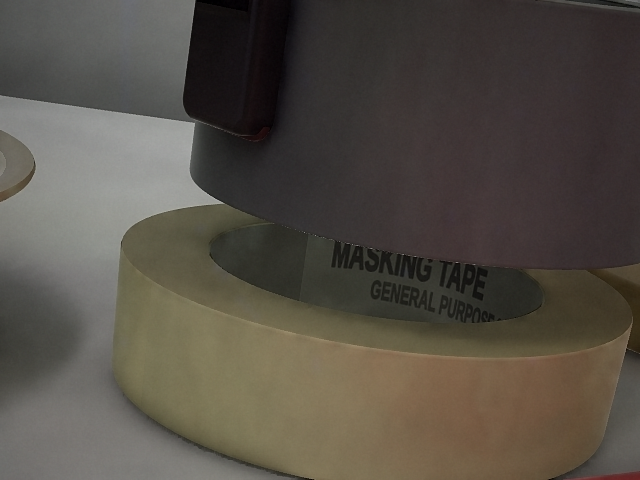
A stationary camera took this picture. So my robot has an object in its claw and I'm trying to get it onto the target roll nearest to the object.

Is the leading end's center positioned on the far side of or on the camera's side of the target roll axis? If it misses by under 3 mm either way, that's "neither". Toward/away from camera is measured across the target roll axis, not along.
Camera's side
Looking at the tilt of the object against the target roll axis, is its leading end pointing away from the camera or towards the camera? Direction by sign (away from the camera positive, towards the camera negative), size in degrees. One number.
0
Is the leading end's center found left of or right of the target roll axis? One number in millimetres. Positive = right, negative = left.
8.7
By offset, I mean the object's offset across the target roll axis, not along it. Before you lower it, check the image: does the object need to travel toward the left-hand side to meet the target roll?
Yes
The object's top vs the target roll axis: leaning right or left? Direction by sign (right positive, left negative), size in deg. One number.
0
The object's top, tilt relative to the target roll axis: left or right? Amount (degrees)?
0°
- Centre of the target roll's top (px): (376, 264)
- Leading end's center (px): (426, 199)
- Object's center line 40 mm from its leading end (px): (456, 14)
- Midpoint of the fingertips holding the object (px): (278, 122)
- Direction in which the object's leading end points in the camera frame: [-0.14, 0.96, 0.25]
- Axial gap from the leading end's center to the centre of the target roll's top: 17.3 mm
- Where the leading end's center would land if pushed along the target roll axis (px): (414, 275)
